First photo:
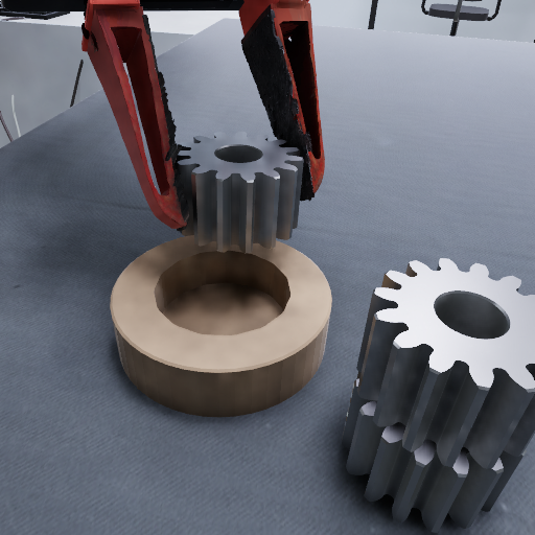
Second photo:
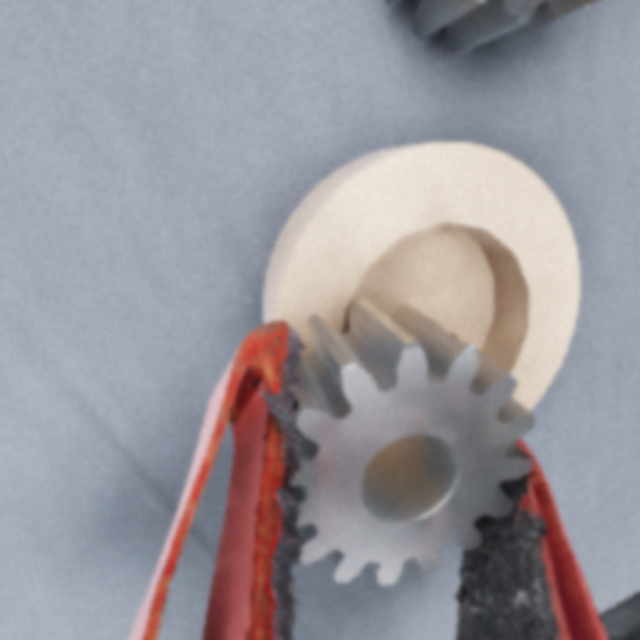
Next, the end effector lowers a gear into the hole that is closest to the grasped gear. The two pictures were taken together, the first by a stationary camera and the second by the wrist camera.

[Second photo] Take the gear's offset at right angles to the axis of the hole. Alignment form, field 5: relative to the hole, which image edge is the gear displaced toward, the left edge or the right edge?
Left edge

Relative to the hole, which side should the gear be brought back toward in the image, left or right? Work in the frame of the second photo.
Right

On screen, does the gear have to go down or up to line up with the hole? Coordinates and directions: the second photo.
Up

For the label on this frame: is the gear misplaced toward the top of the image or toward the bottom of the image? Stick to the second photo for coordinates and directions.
Bottom

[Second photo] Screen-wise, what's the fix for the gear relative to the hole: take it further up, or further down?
Take it further up on the screen.
